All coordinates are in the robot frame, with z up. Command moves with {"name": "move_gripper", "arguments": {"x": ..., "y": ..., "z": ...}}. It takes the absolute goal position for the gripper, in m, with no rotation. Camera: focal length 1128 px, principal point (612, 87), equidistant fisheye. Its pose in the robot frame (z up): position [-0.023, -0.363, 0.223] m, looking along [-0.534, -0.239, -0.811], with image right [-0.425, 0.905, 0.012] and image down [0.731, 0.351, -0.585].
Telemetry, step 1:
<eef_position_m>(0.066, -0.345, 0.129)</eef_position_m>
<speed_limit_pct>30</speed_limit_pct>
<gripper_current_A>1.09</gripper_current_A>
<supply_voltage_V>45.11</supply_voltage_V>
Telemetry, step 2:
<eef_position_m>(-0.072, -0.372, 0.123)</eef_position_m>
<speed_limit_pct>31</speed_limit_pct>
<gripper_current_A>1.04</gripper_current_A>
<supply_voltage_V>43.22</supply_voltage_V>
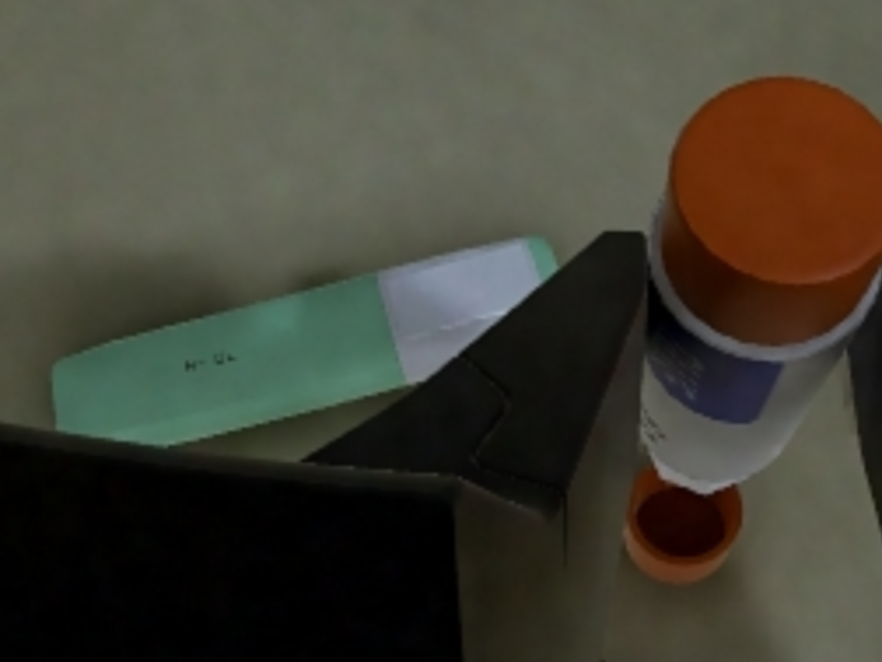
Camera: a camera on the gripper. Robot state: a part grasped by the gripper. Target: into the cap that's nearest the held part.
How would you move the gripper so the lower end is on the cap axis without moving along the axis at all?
{"name": "move_gripper", "arguments": {"x": -0.076, "y": -0.372, "z": 0.123}}
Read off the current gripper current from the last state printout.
1.04 A
